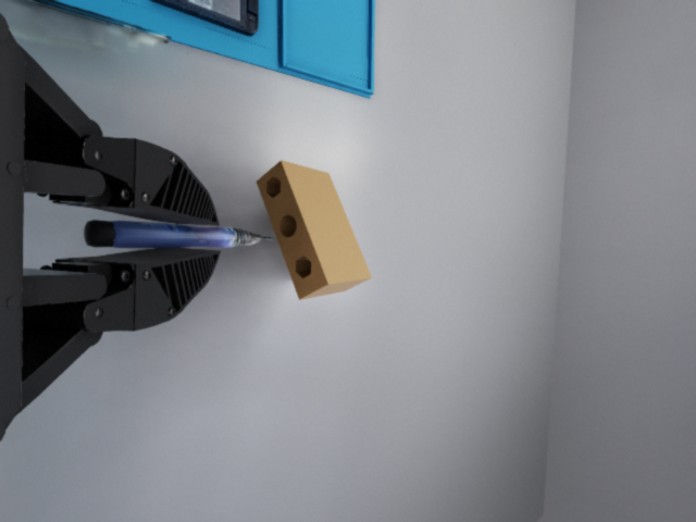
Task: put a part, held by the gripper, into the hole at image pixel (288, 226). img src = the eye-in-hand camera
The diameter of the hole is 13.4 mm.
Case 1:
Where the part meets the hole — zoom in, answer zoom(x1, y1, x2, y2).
zoom(210, 180, 320, 290)
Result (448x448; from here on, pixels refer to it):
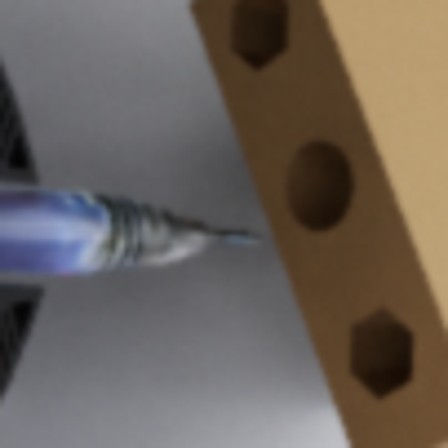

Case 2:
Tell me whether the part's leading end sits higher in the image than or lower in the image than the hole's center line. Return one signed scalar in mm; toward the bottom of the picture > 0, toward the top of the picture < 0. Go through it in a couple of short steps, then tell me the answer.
Leading end at [259, 238], hole at [318, 186]
Gap along the axis ≈ 1.9 mm
Pushed straight in, it lands at [268, 239]
Its miss has a component of 54.9 px toward the bottom of the picture
Scale that way ≈ 6.71 px/mm
Offset = 54.9 / 6.71 = 8.2 mm
So: 8.2

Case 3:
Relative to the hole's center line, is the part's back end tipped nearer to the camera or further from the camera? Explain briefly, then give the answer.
Leading end at [259, 238]
30 mm back along its center line: [79, 233]
If it were straight, that would be at [97, 235]
The difference has a component of 19.1 px further from the camera
At about 4.91 px/mm, that's 19.1 / 4.91 = 3.9 mm
Its back end leans asin(3.9 / 30) = 7° that way, so its leading end points nearer to the camera
So: further

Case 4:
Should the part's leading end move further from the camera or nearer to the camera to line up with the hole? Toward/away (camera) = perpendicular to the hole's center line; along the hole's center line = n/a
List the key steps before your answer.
Leading end at [259, 238], hole at [318, 186]
Gap along the axis ≈ 1.9 mm
Pushed straight in, it lands at [268, 239]
Its miss has a component of 48.8 px further from the camera
Scale that way ≈ 4.92 px/mm
Offset = 48.8 / 4.92 = 9.9 mm
So: nearer

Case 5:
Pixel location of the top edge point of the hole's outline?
[320, 139]

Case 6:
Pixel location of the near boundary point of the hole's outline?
[353, 187]

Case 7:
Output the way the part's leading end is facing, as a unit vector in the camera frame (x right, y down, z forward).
[0.65, -0.02, 0.76]
